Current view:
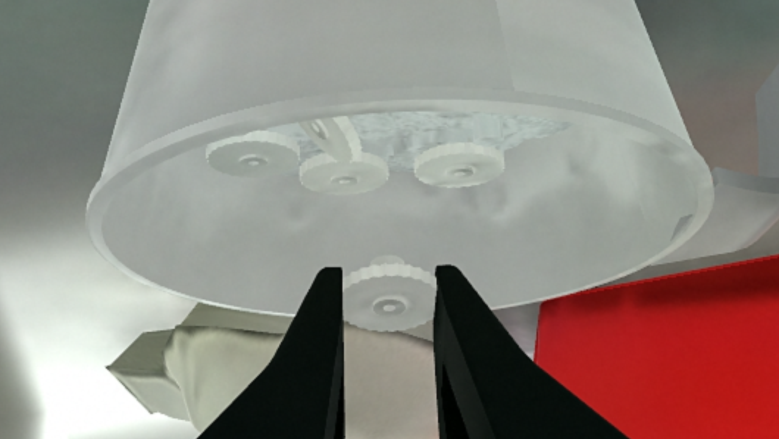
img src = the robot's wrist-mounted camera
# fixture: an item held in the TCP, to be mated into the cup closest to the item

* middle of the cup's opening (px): (397, 237)
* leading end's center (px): (387, 264)
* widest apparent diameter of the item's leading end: 34 px
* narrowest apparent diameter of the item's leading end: 19 px
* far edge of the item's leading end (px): (387, 273)
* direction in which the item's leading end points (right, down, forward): [-0.01, -0.77, 0.64]
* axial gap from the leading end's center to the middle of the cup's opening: 4.1 mm
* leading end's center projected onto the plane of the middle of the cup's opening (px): (386, 238)

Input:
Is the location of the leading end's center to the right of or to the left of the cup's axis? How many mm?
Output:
1.8 mm left

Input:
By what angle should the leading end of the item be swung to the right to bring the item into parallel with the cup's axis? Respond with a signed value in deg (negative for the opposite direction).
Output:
0

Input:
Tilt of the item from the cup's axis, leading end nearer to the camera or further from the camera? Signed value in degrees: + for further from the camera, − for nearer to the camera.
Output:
15

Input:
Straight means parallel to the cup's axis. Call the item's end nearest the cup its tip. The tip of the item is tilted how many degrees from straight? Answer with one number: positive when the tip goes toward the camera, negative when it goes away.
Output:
-15°
